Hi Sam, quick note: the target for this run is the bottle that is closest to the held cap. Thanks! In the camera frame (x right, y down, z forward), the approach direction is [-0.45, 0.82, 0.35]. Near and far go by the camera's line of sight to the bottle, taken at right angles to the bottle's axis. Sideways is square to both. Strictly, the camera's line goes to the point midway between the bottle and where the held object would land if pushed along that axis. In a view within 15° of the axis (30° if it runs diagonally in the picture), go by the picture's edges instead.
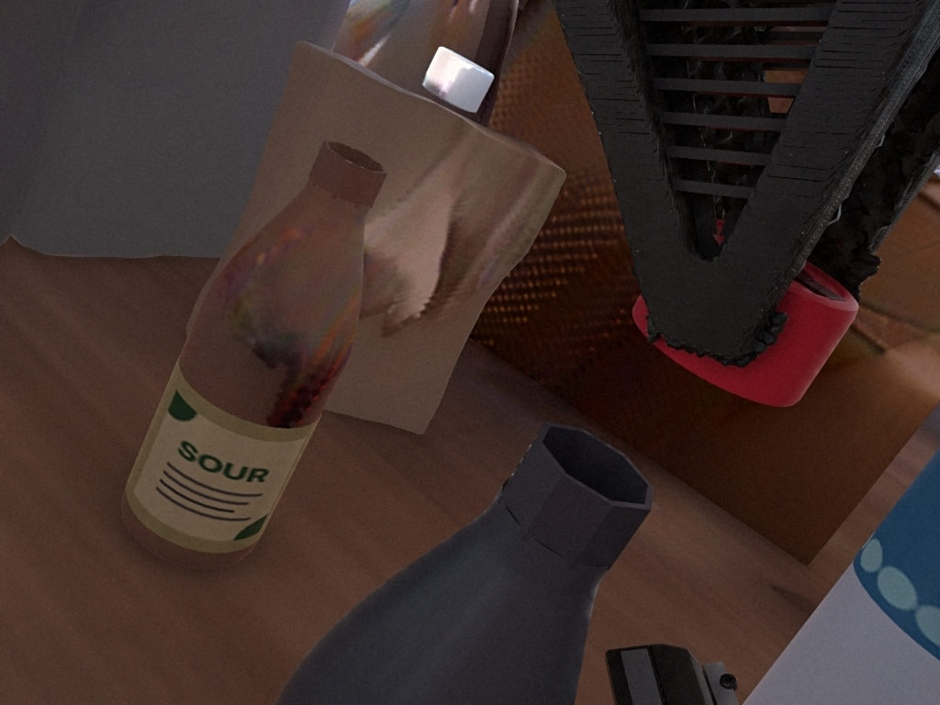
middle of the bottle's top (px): (595, 463)
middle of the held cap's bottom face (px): (714, 353)
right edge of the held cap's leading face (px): (798, 400)
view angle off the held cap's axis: 73°
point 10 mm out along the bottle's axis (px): (623, 422)
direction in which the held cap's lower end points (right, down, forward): [-0.39, 0.83, 0.41]
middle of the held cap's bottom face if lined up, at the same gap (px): (682, 329)
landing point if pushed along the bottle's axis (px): (622, 488)
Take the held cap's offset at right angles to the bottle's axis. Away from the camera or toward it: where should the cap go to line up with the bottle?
Away from it
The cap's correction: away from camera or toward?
Away from the camera.
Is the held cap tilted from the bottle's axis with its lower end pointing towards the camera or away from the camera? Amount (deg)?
away, 4°
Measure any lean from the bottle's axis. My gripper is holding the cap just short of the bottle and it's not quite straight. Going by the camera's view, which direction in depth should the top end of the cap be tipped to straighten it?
Away from the camera
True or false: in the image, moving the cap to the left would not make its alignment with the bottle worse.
True
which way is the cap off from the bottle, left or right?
right
